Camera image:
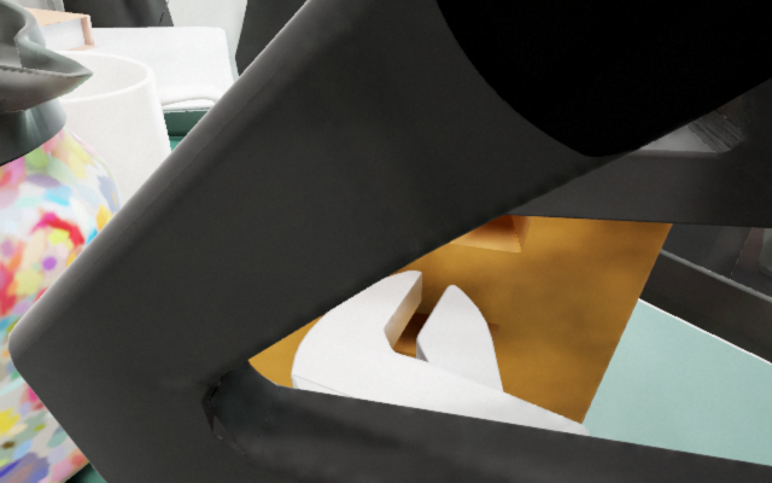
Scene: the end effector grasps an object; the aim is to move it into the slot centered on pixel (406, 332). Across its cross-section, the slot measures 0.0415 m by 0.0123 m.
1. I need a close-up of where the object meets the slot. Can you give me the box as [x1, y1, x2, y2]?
[230, 70, 560, 400]
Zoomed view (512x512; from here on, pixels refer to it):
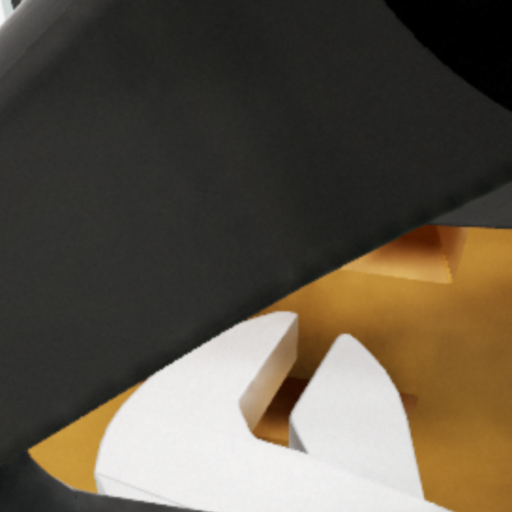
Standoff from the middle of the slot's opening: 2.4 mm
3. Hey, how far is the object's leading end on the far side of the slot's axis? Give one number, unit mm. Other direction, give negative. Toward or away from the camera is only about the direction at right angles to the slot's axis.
-15.3
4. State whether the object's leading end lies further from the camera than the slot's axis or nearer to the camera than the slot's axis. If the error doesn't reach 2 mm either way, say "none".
Nearer
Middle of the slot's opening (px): (274, 407)
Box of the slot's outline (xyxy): [135, 356, 419, 455]
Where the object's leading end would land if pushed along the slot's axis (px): (276, 323)
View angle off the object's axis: 48°
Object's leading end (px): (275, 333)
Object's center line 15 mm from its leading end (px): (273, 421)
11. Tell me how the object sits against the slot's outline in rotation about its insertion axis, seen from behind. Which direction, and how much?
Counterclockwise, 8 degrees
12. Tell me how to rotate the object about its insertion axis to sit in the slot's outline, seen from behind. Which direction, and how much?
Clockwise, 8 degrees
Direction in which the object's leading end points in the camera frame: [0.05, -0.69, 0.72]
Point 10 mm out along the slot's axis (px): (272, 453)
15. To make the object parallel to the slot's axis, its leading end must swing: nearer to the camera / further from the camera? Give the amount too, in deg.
13° further
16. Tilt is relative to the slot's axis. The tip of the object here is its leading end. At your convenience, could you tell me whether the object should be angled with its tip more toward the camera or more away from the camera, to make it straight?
Away
